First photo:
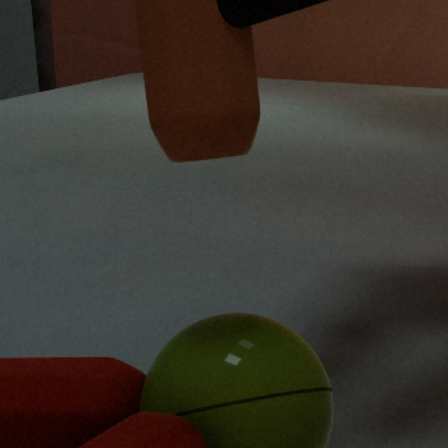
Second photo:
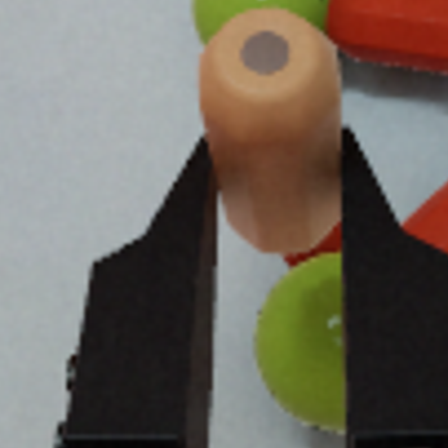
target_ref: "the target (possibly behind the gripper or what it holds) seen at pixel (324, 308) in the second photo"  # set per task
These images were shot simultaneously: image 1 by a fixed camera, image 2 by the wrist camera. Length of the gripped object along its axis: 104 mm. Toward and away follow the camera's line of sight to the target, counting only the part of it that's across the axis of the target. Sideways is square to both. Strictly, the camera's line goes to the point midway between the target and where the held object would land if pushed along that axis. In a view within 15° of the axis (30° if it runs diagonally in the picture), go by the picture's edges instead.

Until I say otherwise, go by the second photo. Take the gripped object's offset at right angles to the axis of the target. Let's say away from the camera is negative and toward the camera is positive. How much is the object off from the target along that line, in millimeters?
-8.1 mm
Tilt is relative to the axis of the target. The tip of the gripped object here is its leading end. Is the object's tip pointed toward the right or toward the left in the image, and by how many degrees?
Toward the left, 8°
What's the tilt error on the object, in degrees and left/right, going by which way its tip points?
8° left
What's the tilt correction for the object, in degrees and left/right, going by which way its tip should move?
8° right
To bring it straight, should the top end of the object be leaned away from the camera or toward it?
Lean it 10 degrees away from the camera.
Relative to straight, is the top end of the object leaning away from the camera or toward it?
It leans 10 degrees toward the camera.
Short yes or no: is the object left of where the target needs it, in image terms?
Yes
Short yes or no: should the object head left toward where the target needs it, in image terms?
No
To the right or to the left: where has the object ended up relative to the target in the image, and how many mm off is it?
To the left, 1.7 mm
